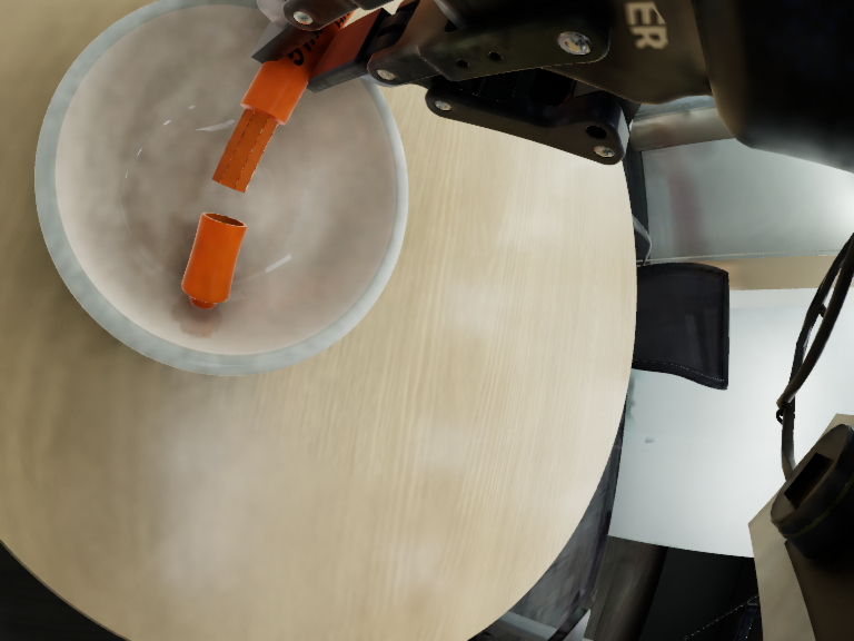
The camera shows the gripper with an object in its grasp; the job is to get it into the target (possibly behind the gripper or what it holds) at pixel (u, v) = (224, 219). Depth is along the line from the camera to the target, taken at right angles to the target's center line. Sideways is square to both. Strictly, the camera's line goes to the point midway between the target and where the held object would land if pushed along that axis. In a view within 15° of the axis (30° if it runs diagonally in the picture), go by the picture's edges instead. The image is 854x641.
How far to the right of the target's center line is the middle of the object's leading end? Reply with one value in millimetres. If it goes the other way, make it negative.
-2.4
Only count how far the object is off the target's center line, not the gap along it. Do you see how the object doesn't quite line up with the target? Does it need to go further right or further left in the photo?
It needs to go further right.
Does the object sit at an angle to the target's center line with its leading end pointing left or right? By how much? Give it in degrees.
5° left
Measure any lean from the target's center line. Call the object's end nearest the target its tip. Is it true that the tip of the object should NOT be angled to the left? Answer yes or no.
yes
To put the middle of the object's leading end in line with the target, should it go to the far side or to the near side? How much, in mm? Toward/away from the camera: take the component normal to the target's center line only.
Unclear from this view: probably between 8.0 mm to the near side and 3.0 mm to the far side. A closer look or another angle would help.
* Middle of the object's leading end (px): (228, 186)
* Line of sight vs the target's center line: 81°
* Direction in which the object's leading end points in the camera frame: [-0.45, 0.88, 0.16]
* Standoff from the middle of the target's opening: 11.7 mm
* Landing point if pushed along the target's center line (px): (218, 218)
